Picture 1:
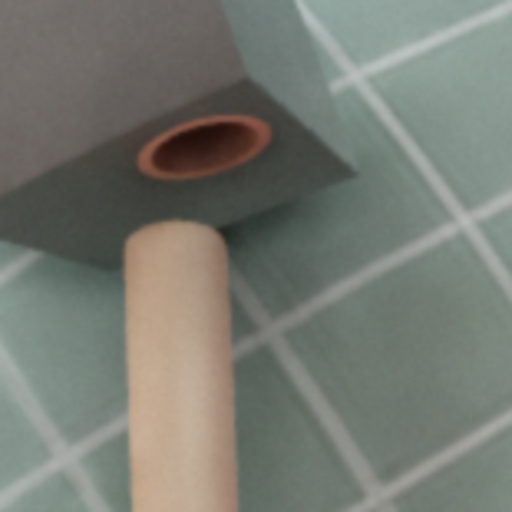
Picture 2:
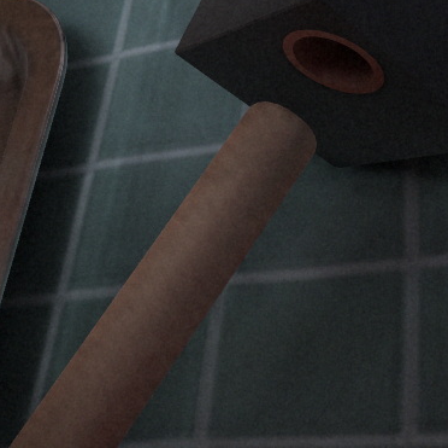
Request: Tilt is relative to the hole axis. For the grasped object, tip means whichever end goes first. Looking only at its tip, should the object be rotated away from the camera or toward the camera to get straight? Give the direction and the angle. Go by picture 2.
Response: Away from the camera, 7°
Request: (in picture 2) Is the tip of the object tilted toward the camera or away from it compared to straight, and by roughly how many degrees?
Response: Toward the camera, 7°
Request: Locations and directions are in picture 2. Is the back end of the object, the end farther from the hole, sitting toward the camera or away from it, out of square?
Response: Away from it
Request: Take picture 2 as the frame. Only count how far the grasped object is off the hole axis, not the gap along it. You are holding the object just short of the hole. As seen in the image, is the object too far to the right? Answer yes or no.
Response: No
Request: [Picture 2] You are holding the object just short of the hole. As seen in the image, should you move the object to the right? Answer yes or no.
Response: Yes
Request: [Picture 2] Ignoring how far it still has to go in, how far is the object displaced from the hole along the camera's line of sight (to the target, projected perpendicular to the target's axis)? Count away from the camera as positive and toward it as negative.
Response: +8.6 mm
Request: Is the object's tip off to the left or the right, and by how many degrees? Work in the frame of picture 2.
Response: The right, 10°
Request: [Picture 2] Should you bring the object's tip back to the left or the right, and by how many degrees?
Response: The left, 10°
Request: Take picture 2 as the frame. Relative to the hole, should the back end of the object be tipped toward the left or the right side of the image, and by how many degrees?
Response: Toward the right side, 10 degrees
